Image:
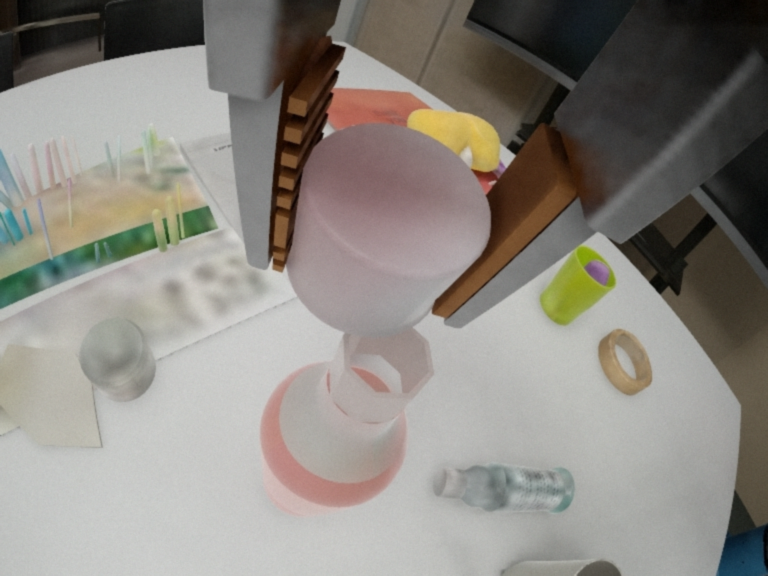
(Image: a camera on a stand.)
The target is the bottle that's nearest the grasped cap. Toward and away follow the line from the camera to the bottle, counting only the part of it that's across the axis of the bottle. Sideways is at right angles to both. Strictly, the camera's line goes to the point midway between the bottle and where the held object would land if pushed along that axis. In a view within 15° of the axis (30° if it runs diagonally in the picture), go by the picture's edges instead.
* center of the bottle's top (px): (389,354)
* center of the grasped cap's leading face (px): (367,259)
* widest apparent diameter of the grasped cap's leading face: 161 px
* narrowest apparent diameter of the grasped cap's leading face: 136 px
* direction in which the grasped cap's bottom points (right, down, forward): [-0.28, 0.42, 0.86]
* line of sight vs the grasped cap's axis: 32.8°
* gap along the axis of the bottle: 25 mm
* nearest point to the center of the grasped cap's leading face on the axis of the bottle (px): (429,295)
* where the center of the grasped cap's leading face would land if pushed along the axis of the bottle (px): (340,325)
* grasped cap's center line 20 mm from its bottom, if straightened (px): (401,176)

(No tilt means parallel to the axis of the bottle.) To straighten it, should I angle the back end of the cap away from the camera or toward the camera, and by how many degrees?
Away from the camera, 12.4 degrees

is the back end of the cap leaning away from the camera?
no

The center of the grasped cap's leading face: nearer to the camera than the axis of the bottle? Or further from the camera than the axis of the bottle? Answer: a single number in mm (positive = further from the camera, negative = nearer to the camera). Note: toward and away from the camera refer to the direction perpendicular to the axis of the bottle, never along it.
1
